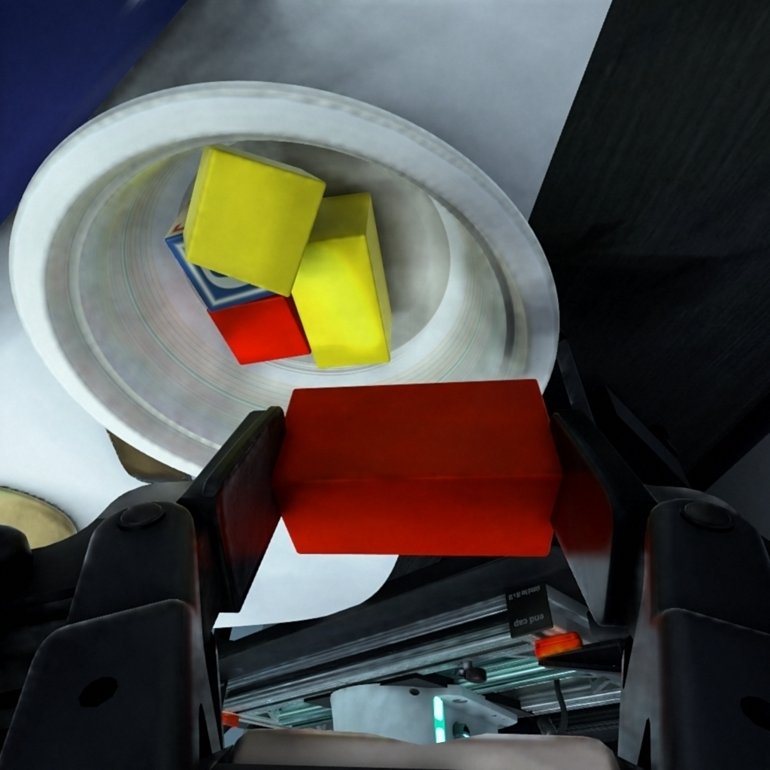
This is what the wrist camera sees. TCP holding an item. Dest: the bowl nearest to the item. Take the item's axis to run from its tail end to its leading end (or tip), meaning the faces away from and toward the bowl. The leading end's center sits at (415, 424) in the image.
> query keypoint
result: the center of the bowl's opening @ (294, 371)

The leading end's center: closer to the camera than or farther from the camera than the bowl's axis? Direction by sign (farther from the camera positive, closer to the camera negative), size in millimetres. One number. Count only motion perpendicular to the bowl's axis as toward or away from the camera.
-14
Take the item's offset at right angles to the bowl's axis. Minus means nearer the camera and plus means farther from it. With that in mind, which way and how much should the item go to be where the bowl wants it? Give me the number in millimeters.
+14 mm
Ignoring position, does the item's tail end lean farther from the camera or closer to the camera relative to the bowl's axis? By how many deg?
closer, 7°
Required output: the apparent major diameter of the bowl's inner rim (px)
486 px
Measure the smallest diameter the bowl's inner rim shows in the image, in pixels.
345 px
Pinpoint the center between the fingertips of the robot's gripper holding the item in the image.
(414, 445)
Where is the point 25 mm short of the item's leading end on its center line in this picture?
(415, 506)
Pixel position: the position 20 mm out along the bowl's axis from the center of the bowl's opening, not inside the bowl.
(284, 421)
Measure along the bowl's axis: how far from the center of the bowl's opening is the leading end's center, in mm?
28 mm
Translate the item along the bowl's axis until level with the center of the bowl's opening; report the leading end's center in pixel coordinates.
(414, 349)
